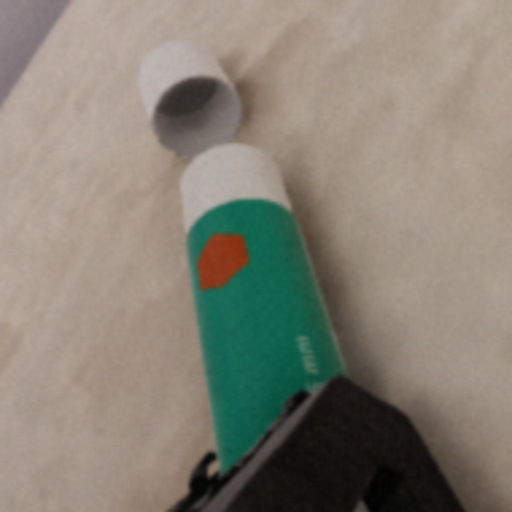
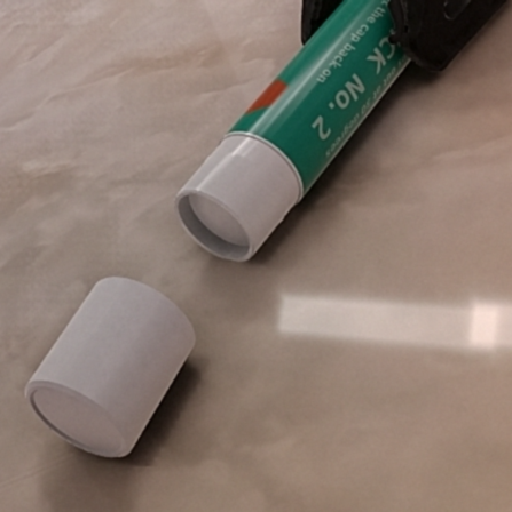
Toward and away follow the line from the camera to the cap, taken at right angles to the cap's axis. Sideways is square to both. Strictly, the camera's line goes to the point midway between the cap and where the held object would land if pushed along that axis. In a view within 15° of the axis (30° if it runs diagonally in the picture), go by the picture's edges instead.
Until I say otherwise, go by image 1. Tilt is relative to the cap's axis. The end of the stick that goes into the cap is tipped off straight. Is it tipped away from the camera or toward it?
toward

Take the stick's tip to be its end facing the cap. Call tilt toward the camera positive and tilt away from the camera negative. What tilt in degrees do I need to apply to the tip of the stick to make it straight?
-5°

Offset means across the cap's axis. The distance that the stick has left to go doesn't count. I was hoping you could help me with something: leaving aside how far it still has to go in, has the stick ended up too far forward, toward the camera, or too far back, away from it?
back

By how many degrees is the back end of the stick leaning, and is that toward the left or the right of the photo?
9°, toward the left.

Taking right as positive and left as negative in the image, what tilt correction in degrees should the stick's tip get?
-9°

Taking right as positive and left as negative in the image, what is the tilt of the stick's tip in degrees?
9°
